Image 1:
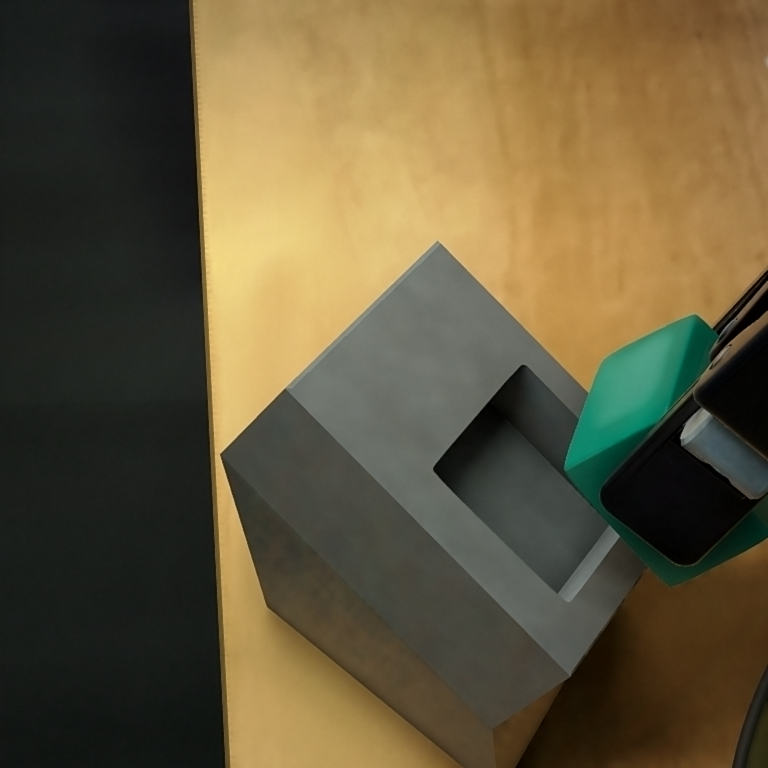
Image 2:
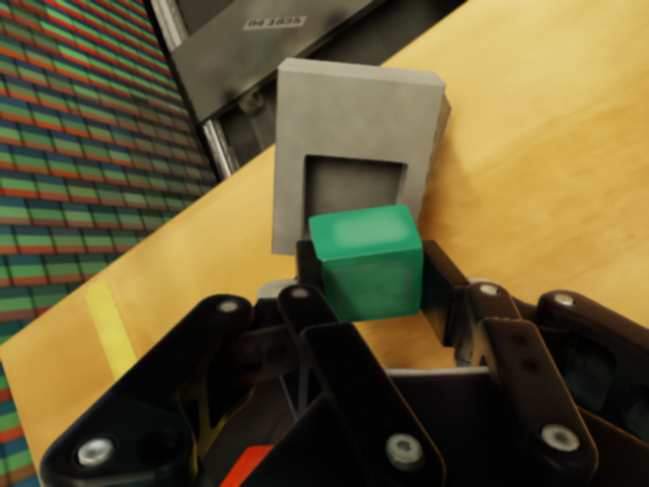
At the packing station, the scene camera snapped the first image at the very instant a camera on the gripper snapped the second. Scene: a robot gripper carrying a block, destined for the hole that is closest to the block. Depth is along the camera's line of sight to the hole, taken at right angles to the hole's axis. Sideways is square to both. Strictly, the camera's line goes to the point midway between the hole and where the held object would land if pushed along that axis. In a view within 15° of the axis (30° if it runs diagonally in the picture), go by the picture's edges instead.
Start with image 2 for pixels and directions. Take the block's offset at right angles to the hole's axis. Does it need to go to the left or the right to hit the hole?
left

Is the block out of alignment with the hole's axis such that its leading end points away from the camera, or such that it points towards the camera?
towards

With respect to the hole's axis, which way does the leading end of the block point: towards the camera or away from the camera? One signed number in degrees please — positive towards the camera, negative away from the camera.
13

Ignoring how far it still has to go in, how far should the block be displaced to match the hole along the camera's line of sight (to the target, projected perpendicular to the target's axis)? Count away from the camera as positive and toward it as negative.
-10.7 mm

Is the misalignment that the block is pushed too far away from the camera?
Yes

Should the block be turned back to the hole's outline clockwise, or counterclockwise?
clockwise

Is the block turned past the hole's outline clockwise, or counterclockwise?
counterclockwise
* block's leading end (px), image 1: x=633, y=473
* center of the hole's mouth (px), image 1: x=544, y=480
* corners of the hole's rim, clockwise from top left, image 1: x=523, y=362, x=652, y=492, x=567, y=607, x=428, y=467
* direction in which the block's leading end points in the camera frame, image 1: [-0.71, 0.39, 0.58]
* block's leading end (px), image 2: x=359, y=244
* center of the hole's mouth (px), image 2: x=351, y=203
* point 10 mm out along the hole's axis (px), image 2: x=350, y=213
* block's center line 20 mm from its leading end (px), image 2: x=367, y=282
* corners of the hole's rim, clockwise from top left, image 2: x=304, y=153, x=408, y=163, x=393, y=249, x=298, y=239
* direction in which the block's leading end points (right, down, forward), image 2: [-0.07, -0.66, 0.75]
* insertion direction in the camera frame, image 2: [0.05, -0.47, 0.88]
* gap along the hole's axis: 13.9 mm
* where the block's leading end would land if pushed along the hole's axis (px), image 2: x=359, y=227
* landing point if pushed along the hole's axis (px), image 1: x=591, y=505

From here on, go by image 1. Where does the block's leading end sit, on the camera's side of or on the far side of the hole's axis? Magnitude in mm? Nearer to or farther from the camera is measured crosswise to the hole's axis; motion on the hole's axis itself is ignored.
far side, 6.0 mm

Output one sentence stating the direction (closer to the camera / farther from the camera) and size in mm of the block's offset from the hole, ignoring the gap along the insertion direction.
The block is 6.0 mm farther from the camera.
